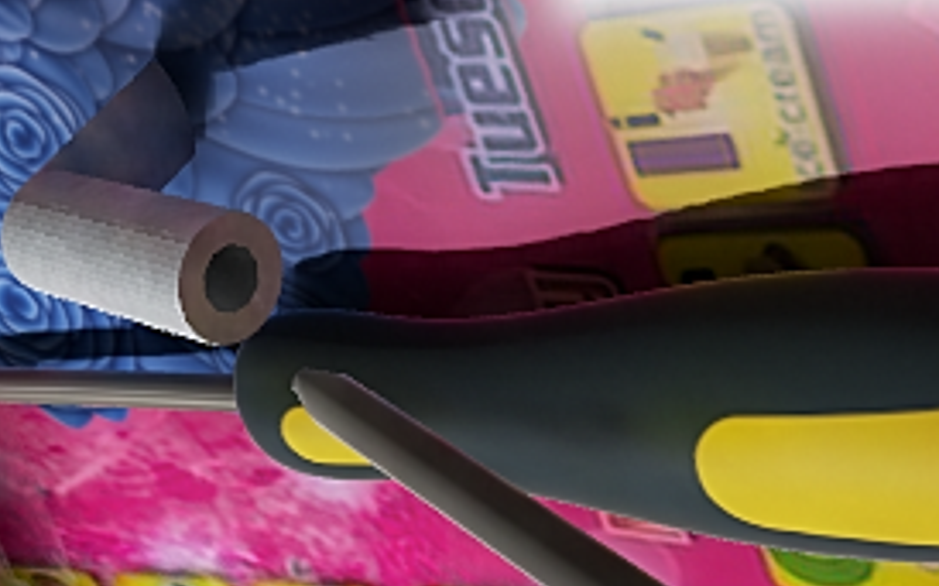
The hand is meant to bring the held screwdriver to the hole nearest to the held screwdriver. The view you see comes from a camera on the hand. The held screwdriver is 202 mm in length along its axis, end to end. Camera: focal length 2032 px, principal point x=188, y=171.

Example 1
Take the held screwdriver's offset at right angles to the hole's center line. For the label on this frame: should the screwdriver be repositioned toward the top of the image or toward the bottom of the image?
Top
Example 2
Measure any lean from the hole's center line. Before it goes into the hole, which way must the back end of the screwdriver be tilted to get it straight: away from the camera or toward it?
The back end must be tilted 10° away from the camera.
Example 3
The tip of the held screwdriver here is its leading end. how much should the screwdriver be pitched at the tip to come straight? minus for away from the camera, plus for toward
+10°
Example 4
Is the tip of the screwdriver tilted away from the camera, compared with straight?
Yes
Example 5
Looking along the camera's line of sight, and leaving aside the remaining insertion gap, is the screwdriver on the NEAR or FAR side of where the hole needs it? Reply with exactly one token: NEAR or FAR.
NEAR
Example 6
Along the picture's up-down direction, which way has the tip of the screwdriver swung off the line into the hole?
Upward
